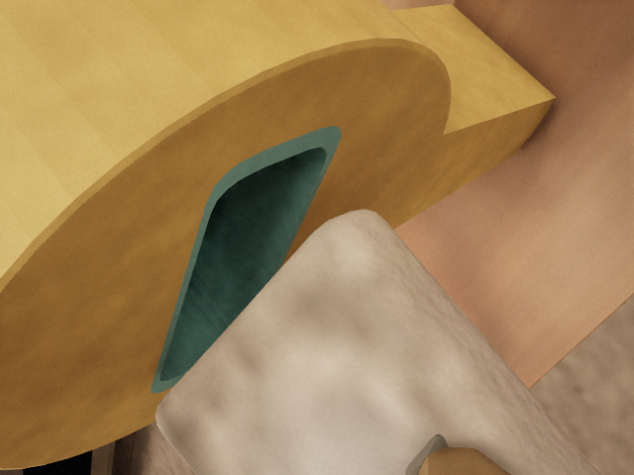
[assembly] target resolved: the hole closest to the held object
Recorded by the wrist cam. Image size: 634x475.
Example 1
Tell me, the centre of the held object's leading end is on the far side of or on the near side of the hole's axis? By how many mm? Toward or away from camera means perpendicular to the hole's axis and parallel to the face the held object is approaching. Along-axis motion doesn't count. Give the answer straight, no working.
2 mm to the near side

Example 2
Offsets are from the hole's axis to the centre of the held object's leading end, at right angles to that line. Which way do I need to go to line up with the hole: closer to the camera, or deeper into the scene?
Deeper into the scene.

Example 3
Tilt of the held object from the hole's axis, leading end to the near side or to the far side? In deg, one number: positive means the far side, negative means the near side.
-7

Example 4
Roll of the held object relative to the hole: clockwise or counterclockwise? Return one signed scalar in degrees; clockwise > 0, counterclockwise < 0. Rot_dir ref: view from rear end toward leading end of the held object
19

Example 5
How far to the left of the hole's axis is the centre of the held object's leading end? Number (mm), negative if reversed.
2

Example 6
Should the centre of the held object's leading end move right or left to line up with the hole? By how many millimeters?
2 mm right

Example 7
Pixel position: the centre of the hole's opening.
(234, 279)

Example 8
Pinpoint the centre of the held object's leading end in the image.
(248, 311)

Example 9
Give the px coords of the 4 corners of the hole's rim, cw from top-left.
(220, 184), (337, 138), (242, 339), (153, 390)

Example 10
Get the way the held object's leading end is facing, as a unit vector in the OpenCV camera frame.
[-0.64, -0.75, 0.20]

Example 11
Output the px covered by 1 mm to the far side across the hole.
1.6

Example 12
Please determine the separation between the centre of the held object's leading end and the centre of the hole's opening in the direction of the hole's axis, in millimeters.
9

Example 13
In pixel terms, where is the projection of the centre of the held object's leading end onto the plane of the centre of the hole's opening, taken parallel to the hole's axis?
(225, 282)

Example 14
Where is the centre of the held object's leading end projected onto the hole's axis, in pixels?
(257, 308)
